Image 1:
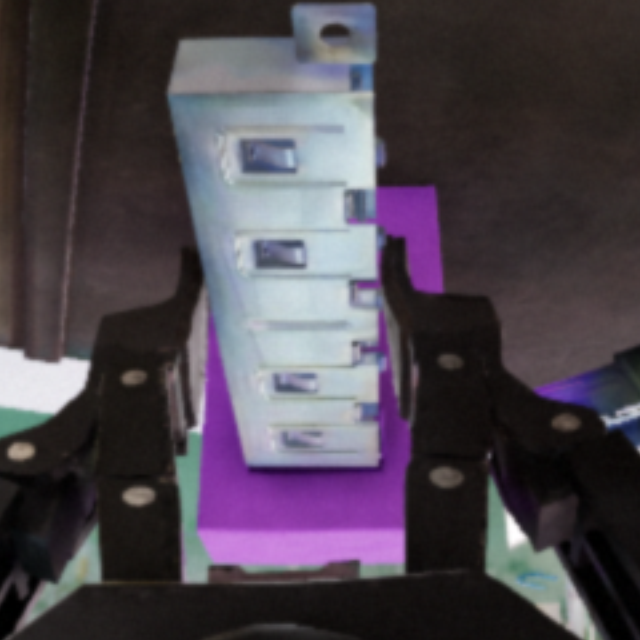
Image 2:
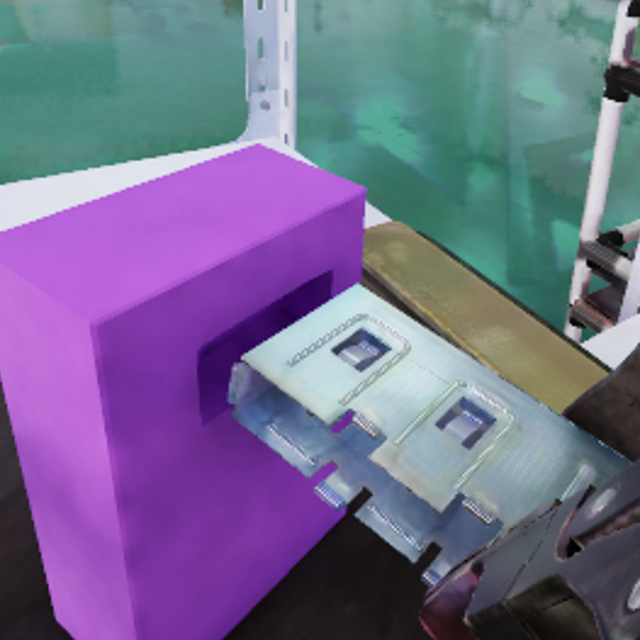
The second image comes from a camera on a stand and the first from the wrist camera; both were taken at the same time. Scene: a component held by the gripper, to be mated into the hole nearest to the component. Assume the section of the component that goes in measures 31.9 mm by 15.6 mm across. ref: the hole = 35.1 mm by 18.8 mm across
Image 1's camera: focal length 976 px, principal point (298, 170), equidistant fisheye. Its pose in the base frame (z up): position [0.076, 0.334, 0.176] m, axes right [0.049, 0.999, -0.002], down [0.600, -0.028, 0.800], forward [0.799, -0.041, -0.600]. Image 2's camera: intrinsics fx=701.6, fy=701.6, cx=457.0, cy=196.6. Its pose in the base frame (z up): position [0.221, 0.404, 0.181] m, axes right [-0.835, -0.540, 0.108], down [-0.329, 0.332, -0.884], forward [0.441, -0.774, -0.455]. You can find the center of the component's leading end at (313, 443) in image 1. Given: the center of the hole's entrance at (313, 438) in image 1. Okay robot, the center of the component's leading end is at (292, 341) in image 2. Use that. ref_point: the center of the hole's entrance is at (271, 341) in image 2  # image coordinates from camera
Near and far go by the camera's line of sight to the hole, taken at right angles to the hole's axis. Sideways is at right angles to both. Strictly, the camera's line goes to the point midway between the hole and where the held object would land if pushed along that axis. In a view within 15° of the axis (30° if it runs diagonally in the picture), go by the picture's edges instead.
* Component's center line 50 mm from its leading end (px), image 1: (304, 313)
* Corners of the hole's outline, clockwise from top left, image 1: (244, 404), (383, 402), (385, 472), (241, 473)
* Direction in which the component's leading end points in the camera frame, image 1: [0.05, 0.74, 0.68]
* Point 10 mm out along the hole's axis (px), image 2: (308, 363)
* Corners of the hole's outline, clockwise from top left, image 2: (195, 347), (332, 266), (329, 337), (201, 428)
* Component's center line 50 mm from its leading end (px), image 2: (507, 507)
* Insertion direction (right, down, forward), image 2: [-0.83, -0.33, 0.44]
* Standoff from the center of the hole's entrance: 6.0 mm
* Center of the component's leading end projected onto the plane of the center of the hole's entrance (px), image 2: (270, 328)
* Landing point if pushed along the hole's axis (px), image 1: (314, 451)

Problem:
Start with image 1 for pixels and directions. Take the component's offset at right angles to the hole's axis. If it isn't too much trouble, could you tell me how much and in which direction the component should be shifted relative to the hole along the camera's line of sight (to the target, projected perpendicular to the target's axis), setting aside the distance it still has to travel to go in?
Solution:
3.5 mm away from the camera

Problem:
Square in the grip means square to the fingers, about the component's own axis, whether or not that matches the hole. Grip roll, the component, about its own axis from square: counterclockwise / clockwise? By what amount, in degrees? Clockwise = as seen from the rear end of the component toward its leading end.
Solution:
Clockwise, 3°

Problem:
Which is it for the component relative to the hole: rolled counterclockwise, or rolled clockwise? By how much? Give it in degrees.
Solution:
Clockwise, 1°

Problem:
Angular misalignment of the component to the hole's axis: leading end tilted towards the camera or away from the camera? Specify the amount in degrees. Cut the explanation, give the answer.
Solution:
Towards, 11°

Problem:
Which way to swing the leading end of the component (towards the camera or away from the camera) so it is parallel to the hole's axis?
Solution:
Away
